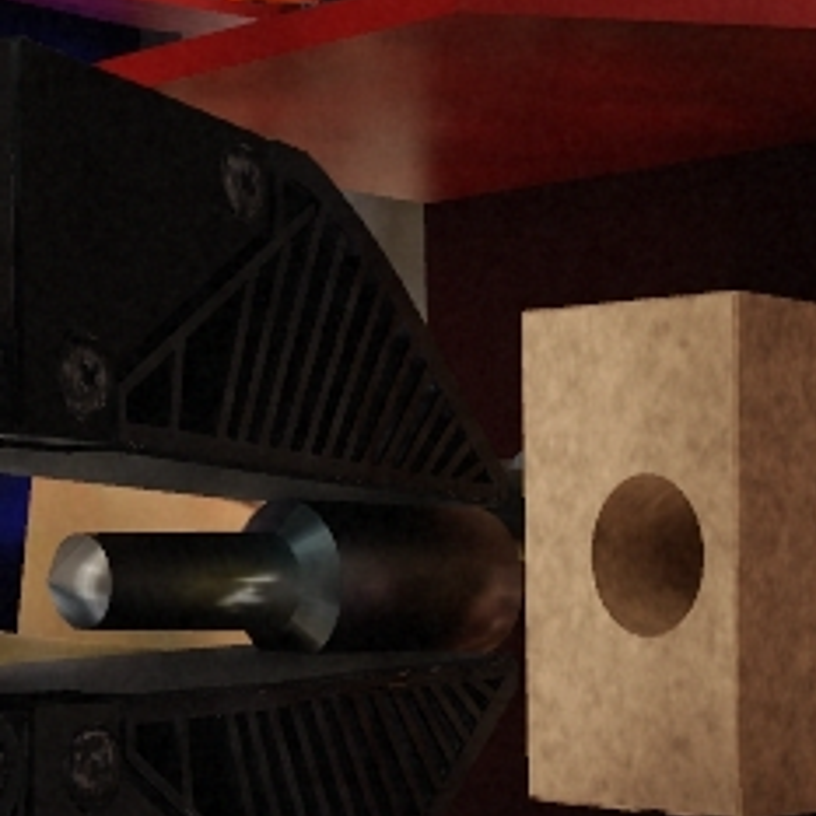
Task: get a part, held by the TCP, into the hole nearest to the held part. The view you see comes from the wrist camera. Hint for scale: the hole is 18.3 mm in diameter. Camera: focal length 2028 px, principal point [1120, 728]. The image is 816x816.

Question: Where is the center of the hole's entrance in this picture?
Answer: [646, 555]

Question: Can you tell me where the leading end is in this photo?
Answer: [468, 581]

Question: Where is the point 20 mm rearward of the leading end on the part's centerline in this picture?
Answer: [301, 581]

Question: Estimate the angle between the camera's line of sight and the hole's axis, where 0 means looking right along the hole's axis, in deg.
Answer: 48

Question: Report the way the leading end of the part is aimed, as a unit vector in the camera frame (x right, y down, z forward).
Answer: [0.49, -0.06, 0.87]

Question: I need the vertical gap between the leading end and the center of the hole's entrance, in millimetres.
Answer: 27

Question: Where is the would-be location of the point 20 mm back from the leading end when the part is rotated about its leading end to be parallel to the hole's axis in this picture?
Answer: [288, 580]

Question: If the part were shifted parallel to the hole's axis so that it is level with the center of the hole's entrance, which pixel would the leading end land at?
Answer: [674, 581]

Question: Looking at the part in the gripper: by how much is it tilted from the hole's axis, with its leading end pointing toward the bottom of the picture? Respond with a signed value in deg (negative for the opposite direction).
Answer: 0

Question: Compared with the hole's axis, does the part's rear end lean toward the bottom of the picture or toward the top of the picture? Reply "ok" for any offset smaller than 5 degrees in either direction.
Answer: ok

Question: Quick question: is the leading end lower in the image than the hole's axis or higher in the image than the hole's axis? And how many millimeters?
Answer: 3 mm lower

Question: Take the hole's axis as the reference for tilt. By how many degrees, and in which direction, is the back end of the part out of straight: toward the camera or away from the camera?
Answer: 6°, toward the camera

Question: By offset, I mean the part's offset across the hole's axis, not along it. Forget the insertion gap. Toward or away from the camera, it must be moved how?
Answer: Away from the camera

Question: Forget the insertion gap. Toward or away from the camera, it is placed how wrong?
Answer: Too much toward the camera
